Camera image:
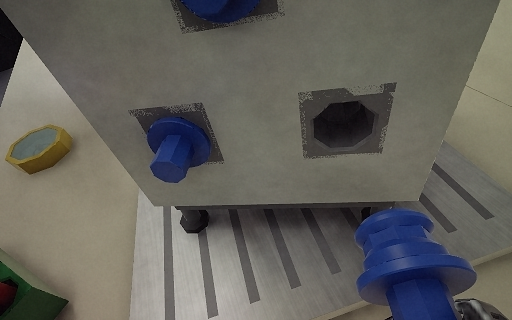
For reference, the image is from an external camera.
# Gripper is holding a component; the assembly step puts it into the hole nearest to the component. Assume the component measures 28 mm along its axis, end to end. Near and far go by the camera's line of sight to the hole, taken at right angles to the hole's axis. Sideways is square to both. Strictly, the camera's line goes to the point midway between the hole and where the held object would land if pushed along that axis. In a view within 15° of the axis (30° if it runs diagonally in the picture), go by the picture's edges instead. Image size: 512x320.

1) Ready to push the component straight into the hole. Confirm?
Not yet. Swing the component's back end 6° left, pivoting on its leading end. Shift the component 0.0060 m left and 0.0074 m to the near side. Then push it straight in.
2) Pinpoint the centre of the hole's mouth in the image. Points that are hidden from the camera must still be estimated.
(343, 128)
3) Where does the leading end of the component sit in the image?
(389, 224)
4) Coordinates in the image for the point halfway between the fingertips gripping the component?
(424, 310)
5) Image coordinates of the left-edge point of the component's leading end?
(354, 231)
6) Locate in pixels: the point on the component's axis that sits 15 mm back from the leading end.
(414, 286)
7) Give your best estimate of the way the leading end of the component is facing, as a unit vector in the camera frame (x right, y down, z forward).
[0.00, -0.71, 0.71]
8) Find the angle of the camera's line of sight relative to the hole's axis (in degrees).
40
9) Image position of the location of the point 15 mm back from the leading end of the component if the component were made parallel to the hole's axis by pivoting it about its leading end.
(406, 286)
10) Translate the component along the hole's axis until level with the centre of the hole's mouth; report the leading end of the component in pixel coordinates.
(365, 139)
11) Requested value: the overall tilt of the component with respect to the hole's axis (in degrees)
6
